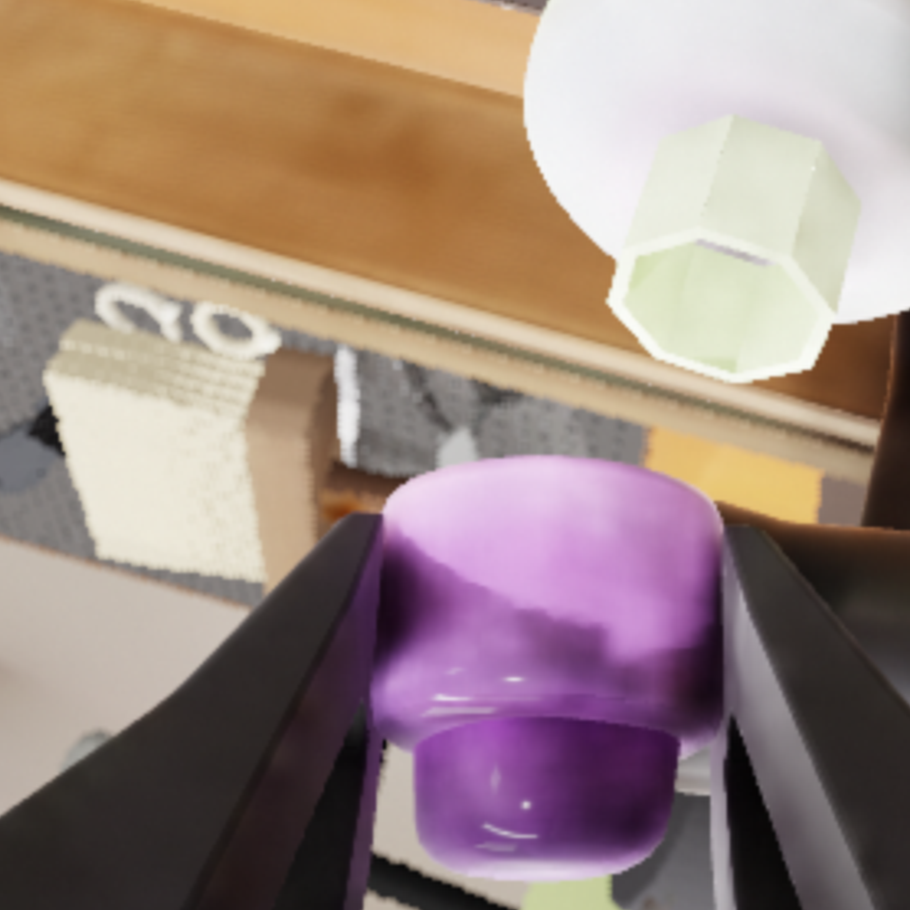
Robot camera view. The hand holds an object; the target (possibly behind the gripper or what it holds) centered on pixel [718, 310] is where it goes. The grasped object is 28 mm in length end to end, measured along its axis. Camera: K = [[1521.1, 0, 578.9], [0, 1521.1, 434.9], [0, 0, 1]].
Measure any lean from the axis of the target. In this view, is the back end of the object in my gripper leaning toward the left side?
No
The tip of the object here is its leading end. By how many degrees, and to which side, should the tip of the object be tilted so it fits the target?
17° to the right
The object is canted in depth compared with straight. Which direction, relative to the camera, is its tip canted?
Toward the camera
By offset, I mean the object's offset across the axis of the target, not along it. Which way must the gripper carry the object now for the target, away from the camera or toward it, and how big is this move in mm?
Away from the camera, 6.7 mm.
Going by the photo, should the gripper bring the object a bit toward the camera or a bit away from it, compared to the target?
A bit away from the camera, 6.7 mm.
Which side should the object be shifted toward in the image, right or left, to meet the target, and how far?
Right, 8.2 mm
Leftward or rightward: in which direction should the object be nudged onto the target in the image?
Rightward
